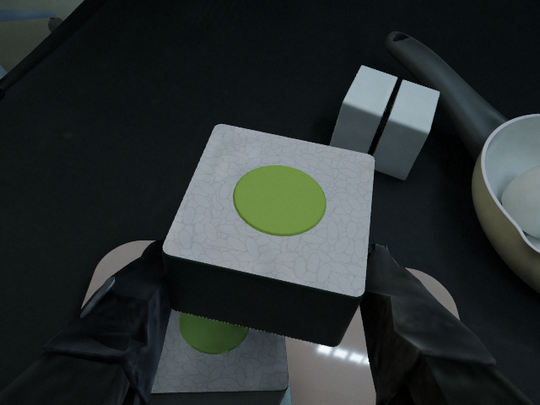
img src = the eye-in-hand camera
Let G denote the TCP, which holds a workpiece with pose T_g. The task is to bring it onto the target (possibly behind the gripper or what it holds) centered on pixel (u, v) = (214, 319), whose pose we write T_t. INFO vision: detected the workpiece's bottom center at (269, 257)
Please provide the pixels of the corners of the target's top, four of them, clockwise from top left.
(149, 257), (279, 259), (290, 390), (133, 394)
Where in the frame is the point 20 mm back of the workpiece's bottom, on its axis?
(279, 202)
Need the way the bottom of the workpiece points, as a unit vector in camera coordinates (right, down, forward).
[-0.09, 0.65, 0.76]
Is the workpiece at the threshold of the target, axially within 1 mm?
No
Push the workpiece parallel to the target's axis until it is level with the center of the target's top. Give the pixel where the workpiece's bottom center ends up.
(259, 304)
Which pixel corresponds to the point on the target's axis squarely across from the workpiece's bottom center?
(218, 272)
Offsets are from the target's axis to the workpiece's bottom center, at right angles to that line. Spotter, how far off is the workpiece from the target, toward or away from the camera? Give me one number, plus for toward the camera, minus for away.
-5.8 mm
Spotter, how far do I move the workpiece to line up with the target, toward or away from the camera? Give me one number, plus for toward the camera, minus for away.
+5.8 mm
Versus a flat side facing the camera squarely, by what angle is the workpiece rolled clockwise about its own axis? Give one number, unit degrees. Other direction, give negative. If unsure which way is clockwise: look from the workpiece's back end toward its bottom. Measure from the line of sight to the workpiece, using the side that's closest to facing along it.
3
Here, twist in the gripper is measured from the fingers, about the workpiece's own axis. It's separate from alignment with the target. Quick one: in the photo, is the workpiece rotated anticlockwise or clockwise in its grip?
It's rotated clockwise in its grip.
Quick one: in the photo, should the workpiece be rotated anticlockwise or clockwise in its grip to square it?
It should be rotated anticlockwise in its grip.
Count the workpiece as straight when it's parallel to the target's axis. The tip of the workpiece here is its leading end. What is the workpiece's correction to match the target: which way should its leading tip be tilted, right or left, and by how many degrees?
Left, 2 degrees
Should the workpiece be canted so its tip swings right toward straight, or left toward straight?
Left
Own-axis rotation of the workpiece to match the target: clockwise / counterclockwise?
Counterclockwise
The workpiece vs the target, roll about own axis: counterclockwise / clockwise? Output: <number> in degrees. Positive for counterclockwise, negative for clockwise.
-15
